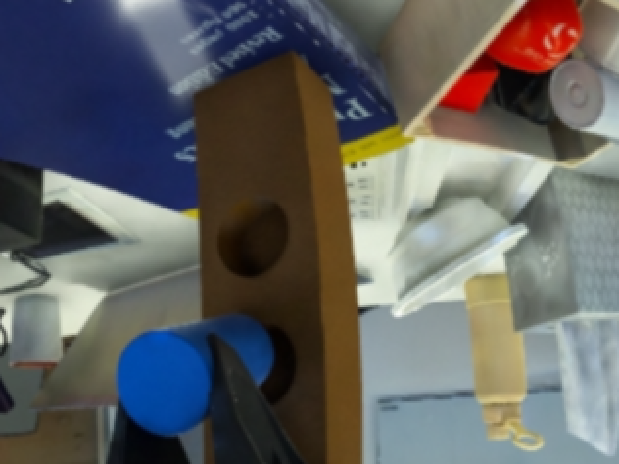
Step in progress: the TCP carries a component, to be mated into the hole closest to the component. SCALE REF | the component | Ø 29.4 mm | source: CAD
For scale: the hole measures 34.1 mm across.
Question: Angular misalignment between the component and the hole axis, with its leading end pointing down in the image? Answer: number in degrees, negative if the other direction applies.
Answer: -10.8

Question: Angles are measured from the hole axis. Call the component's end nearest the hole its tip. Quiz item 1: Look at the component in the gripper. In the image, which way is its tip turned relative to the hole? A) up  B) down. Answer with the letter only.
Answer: A

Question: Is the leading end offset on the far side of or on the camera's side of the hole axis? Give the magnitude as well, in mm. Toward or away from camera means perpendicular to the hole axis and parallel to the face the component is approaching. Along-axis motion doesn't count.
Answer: Far side, 3.9 mm

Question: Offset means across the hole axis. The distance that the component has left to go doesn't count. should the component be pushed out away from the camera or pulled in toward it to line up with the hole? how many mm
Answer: pulled in toward the camera, 3.9 mm

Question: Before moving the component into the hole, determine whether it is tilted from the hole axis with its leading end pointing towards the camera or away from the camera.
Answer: Away

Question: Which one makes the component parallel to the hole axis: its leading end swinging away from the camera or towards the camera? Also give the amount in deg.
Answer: Towards, 15.7 degrees

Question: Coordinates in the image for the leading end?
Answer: (236, 353)

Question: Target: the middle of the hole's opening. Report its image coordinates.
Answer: (257, 364)

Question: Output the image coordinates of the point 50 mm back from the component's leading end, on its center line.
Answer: (176, 377)

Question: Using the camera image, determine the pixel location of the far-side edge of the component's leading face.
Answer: (200, 351)

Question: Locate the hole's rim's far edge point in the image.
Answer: (221, 360)

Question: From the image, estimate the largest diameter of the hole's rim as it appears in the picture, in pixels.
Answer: 88 px

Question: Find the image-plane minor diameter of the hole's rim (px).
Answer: 74 px

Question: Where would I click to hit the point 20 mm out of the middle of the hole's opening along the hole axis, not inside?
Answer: (226, 361)

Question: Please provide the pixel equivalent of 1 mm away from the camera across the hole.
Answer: 2.2

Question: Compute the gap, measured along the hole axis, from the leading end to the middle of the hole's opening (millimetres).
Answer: 9.0 mm

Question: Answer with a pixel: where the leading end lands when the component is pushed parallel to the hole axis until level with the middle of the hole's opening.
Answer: (249, 354)

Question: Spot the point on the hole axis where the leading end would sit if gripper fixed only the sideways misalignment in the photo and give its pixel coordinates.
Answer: (244, 363)

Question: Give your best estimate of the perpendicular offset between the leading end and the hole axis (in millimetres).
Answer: 5.2 mm
